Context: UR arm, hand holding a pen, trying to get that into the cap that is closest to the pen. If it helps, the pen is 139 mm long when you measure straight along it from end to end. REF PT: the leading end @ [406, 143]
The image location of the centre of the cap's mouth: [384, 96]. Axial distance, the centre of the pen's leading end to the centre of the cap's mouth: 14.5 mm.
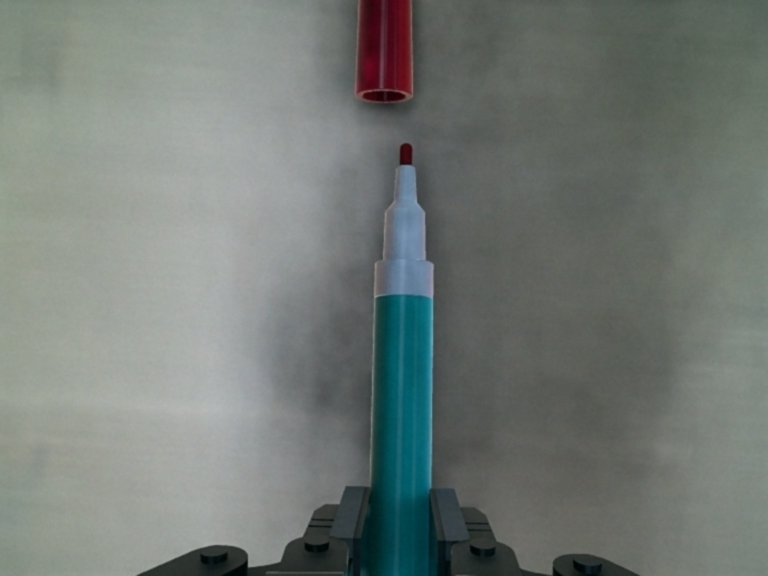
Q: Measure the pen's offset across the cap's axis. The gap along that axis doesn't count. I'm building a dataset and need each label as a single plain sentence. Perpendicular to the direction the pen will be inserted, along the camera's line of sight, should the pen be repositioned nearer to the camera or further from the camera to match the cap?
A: It should be repositioned further from the camera.
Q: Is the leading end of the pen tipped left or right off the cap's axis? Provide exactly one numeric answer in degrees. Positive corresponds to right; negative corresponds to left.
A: 0
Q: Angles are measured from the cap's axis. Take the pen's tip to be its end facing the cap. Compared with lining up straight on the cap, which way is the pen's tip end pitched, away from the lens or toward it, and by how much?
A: Away from the lens, 12°
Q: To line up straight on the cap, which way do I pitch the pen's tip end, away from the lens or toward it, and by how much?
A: Toward the lens, 12°
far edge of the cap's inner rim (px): [384, 101]
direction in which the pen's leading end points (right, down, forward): [0.02, -0.99, 0.14]
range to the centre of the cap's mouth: 18.5 cm
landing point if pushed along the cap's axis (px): [407, 91]
